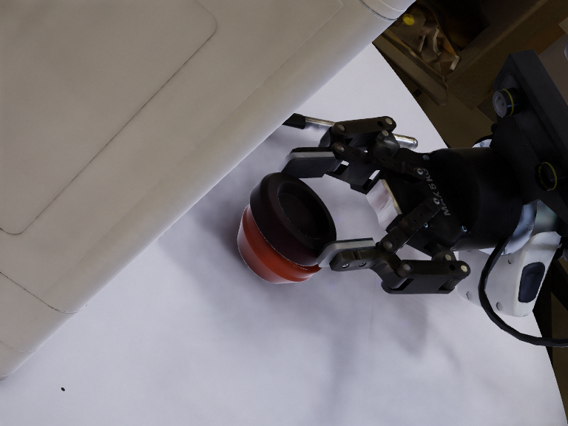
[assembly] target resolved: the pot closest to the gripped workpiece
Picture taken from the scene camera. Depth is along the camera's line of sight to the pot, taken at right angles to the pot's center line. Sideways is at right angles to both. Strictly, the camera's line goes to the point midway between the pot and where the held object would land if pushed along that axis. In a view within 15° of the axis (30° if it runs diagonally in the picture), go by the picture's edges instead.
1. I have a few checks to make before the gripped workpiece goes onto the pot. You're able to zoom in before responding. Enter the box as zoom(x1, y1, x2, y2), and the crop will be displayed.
zoom(190, 160, 370, 340)
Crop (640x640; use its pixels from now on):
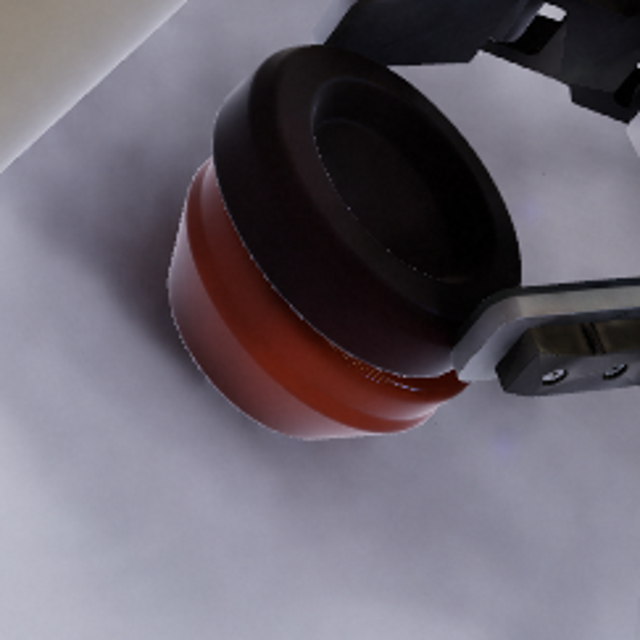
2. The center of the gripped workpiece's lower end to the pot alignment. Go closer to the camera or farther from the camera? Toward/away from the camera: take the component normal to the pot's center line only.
Farther
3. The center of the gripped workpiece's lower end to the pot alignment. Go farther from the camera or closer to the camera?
Farther
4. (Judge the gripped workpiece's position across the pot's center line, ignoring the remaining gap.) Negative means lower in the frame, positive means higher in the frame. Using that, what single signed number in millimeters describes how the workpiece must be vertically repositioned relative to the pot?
-5.3 mm
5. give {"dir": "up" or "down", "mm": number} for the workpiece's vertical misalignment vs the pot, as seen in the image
{"dir": "up", "mm": 5.3}
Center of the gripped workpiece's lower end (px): (342, 231)
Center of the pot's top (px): (361, 251)
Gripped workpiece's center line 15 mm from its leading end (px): (396, 186)
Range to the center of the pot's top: 71.8 cm
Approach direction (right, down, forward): [-0.65, 0.56, 0.50]
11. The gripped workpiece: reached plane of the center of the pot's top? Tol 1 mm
No
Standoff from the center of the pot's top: 5.9 mm
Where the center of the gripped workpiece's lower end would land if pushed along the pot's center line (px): (321, 248)
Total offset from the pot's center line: 11.9 mm
